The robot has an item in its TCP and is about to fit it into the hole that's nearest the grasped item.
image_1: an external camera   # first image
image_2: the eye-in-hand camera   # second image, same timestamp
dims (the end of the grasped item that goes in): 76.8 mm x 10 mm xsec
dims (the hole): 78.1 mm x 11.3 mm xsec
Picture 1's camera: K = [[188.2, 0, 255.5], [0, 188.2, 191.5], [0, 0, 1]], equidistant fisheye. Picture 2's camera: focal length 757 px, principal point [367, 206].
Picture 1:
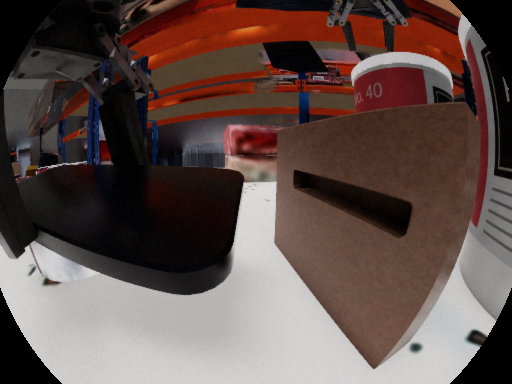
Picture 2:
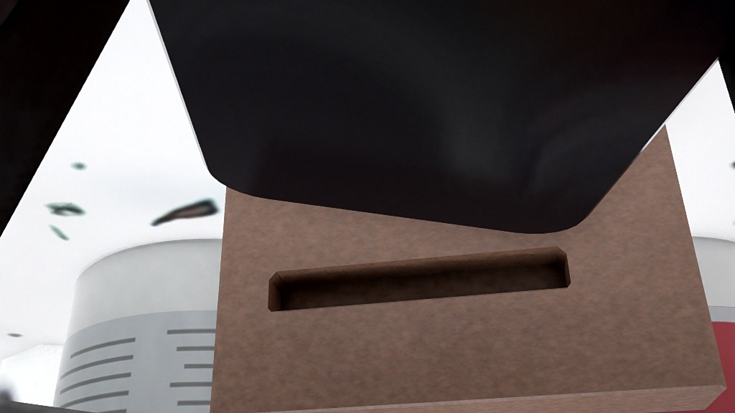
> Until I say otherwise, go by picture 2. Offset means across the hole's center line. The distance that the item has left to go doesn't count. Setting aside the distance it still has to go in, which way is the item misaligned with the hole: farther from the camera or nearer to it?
Farther

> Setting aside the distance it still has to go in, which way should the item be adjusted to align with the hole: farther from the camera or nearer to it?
Nearer

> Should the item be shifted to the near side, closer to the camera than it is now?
Yes

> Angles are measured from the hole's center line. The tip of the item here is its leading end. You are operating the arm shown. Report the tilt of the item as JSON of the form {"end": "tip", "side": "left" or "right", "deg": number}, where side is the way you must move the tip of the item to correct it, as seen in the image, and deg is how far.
{"end": "tip", "side": "right", "deg": 12}

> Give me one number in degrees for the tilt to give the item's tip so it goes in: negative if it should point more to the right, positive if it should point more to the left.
-12°

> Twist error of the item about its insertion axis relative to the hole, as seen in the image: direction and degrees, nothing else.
clockwise 9°

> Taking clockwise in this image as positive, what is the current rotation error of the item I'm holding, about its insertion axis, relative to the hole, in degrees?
+9°

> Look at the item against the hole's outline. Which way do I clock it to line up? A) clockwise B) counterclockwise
B

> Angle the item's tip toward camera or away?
toward

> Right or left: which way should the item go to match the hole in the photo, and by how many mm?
Left, 1.7 mm

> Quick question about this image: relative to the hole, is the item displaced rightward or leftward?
It's displaced rightward.
